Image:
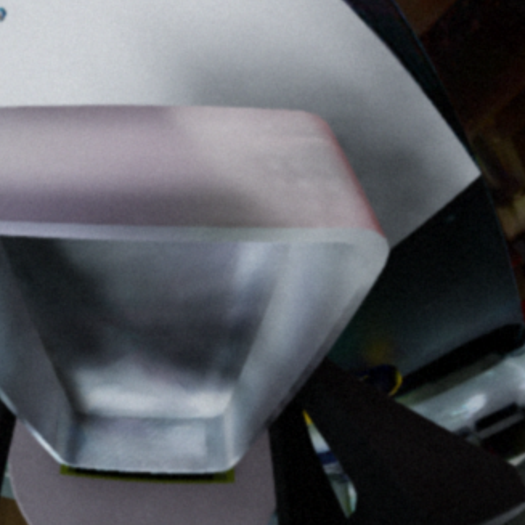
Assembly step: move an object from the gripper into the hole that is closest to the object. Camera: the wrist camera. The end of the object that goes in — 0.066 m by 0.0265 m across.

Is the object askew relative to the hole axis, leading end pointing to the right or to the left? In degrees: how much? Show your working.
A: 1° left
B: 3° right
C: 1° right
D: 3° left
Leading end at (146, 442)
50 mm back along its center line: (144, 402)
If it were straight, that would be at (155, 398)
The difference has a component of 9.5 px to the left
At about 3.27 px/mm, that's 9.5 / 3.27 = 2.9 mm
Its rear end leans asin(2.9 / 50) = 3° that way, so its leading end points to the right
=> B
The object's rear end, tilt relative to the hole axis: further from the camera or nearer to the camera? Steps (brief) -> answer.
If it were straight, the object would be seen about 17° from end-on
It's seen about 15° from end-on
Its rear end leans 17 - 15 = 2° nearer to the camera, so its leading end points further from the camera
=> Nearer
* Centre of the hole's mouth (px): (149, 449)
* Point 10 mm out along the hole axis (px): (150, 443)
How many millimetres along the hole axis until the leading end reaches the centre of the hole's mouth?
Unclear from this far: probably 8 to 28 mm. A closer look would help.
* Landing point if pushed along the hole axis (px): (144, 449)
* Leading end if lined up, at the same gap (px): (151, 442)
